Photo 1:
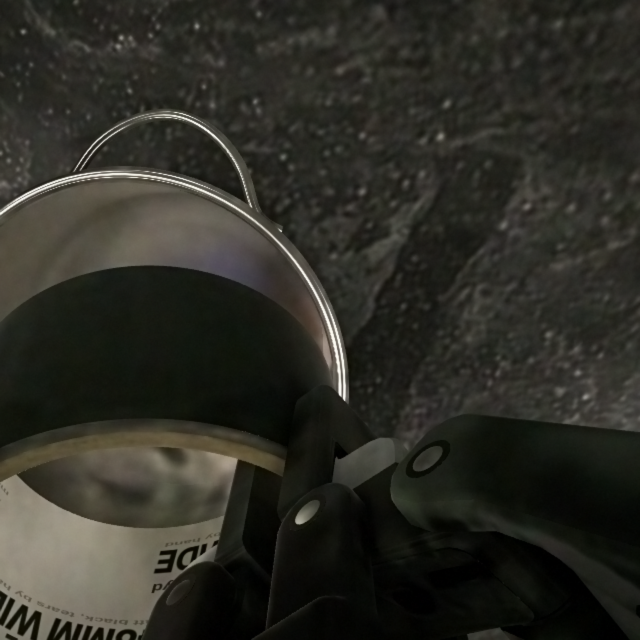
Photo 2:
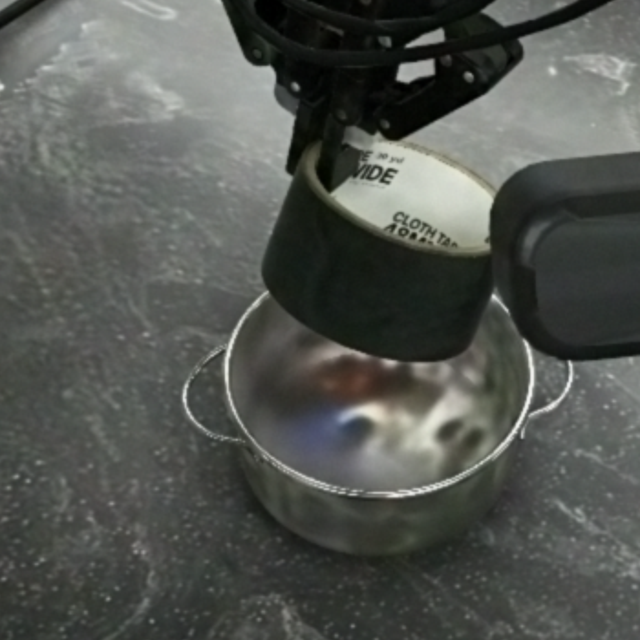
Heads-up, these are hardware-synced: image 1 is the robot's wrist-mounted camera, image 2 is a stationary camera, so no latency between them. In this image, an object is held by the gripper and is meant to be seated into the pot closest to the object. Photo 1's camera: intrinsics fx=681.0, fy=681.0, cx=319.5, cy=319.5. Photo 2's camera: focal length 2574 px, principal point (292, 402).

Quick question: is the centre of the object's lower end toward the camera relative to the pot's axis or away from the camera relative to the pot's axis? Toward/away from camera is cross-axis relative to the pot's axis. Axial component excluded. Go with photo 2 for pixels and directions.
Away
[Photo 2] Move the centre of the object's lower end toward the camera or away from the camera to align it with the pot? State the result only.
Toward
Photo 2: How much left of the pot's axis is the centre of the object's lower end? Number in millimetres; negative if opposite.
+4.4
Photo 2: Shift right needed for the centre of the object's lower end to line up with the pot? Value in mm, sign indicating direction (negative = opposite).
+4.4
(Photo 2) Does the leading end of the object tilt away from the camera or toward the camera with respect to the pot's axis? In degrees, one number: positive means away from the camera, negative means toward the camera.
-19.8
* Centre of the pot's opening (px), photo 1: (131, 387)
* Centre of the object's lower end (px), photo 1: (158, 421)
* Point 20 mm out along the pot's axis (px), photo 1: (105, 409)
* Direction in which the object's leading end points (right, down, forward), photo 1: [-0.15, -0.55, 0.82]
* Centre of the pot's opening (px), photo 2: (378, 370)
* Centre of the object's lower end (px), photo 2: (368, 298)
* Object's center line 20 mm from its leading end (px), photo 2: (385, 254)
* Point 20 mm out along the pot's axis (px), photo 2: (379, 337)
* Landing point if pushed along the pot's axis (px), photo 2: (367, 341)
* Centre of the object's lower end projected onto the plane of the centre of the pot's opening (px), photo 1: (185, 391)
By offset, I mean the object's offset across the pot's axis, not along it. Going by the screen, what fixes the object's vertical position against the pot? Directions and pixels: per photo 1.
Bring it higher
